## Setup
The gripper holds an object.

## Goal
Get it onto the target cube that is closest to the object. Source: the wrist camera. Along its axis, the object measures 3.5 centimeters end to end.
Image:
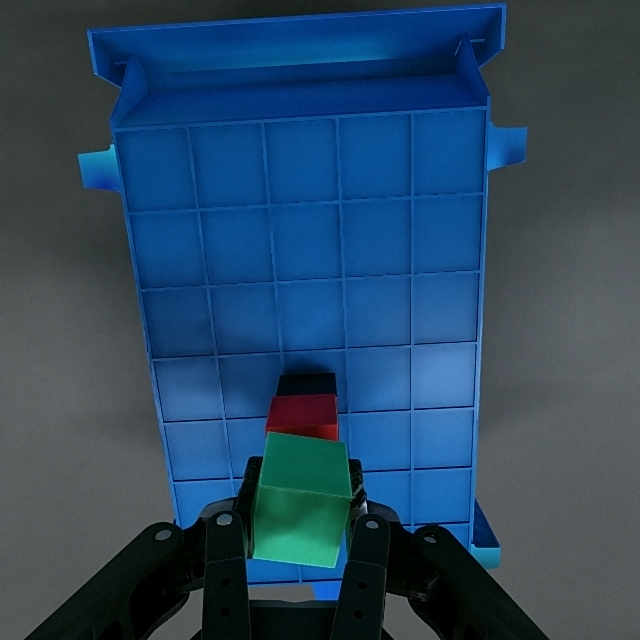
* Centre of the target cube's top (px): (303, 458)
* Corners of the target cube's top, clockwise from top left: (264, 427), (338, 424), (340, 487), (270, 490)
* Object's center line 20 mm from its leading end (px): (299, 500)
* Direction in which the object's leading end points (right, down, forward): [-0.01, -0.33, 0.94]
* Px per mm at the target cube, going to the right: 2.0
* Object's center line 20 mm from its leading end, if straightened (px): (298, 497)
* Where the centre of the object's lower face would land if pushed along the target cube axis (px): (302, 450)
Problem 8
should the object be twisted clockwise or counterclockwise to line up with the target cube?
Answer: counterclockwise
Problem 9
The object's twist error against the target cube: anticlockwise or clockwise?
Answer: The twist error is clockwise.
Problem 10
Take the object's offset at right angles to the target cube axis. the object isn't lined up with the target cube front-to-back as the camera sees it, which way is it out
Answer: forward, toward the camera
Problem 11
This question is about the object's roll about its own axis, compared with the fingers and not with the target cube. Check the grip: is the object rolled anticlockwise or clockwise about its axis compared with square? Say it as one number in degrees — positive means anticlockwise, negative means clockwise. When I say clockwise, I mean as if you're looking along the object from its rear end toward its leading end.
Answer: -10
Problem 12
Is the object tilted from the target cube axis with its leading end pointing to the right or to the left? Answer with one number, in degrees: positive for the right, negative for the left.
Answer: -1
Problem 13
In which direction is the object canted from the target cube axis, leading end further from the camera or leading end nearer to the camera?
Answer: Nearer
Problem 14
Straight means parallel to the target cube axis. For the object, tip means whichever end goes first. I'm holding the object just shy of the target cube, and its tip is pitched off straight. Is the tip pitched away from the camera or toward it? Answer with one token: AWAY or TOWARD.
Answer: TOWARD
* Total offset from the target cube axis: 4.4 mm
